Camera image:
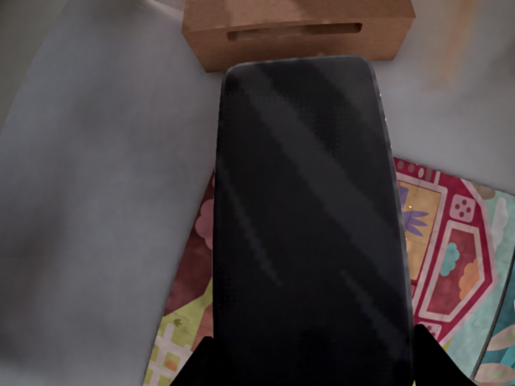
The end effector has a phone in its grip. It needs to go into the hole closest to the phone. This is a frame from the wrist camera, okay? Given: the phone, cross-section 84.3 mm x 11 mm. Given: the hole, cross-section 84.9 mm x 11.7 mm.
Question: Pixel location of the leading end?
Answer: (296, 62)
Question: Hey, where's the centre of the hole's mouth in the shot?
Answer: (294, 31)
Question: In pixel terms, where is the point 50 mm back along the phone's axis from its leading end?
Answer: (302, 142)
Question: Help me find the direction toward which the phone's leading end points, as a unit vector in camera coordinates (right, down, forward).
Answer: [-0.04, -0.89, 0.46]
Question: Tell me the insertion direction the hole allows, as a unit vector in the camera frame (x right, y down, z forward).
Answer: [-0.06, -0.96, 0.28]
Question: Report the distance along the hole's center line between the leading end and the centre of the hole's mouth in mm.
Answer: 26.1 mm
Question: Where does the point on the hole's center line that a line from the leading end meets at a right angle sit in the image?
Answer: (297, 67)
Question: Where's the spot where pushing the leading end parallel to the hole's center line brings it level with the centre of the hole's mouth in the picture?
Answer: (293, 25)
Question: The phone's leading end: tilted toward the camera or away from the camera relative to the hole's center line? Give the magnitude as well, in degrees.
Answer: away, 11 degrees
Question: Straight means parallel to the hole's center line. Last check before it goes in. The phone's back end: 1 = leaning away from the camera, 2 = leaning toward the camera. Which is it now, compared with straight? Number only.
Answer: 2
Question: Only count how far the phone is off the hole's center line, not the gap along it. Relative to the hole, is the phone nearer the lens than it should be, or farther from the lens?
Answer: Nearer
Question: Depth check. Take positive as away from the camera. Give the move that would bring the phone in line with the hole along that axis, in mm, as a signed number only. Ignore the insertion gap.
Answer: +6.5
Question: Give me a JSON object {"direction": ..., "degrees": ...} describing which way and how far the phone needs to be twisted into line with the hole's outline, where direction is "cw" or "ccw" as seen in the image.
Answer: {"direction": "cw", "degrees": 2}
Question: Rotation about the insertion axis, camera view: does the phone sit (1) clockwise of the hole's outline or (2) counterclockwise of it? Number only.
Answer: 2
